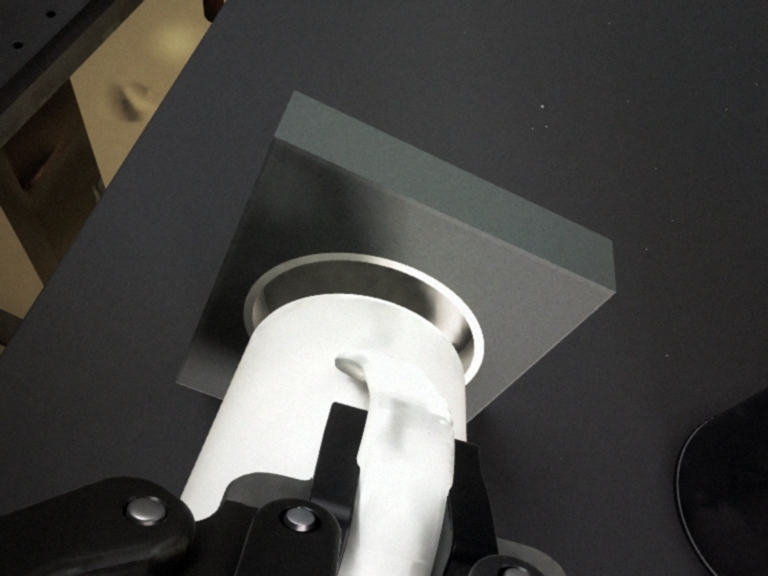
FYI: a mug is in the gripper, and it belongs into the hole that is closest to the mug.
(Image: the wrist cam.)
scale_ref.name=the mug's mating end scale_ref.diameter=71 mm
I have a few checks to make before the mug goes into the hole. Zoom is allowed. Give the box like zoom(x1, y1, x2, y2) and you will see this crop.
zoom(140, 116, 600, 576)
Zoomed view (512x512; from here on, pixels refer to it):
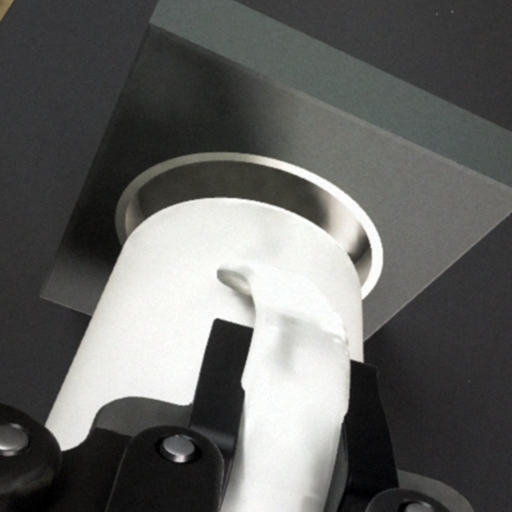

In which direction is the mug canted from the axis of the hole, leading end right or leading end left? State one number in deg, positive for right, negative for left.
-1.2

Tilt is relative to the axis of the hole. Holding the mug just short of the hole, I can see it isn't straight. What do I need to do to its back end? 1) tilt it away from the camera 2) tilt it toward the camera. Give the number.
1

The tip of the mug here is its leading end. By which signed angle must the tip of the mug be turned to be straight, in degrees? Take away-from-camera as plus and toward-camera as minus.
-4.4°

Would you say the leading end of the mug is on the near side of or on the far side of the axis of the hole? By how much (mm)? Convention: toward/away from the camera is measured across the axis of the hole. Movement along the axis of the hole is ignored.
3.4 mm to the far side

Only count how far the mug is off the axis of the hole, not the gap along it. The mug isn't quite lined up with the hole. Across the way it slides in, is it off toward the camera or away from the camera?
away
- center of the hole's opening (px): (247, 249)
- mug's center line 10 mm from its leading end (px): (235, 308)
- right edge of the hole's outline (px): (368, 276)
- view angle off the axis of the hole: 52.9°
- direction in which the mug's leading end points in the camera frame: [0.13, -0.68, 0.72]
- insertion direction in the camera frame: [0.16, -0.73, 0.66]
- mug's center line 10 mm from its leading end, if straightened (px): (234, 309)
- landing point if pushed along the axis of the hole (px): (246, 256)
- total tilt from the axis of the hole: 4.5°
